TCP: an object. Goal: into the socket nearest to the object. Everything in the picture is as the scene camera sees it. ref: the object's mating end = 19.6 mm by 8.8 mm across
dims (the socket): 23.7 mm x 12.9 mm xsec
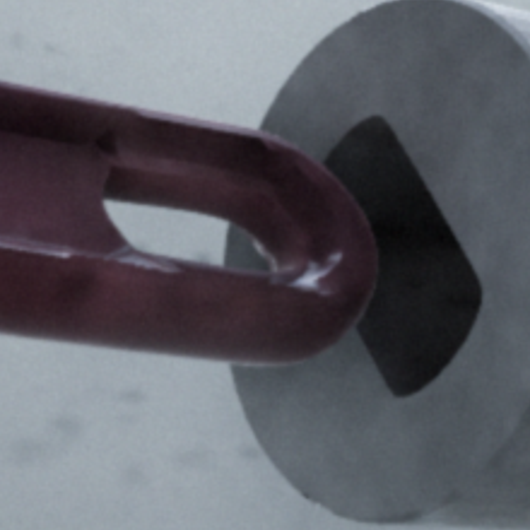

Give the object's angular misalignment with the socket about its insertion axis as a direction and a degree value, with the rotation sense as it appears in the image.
clockwise 9.8 deg
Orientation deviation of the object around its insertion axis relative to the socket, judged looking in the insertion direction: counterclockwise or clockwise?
clockwise
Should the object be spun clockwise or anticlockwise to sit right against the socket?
anticlockwise
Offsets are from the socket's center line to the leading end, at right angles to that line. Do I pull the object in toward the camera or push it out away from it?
Pull it in toward the camera, 1 mm.
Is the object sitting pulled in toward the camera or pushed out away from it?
Pushed out away from the camera, 1 mm.
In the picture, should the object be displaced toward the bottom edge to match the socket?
No
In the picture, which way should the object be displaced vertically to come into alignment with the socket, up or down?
Up
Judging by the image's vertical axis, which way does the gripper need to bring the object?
Up
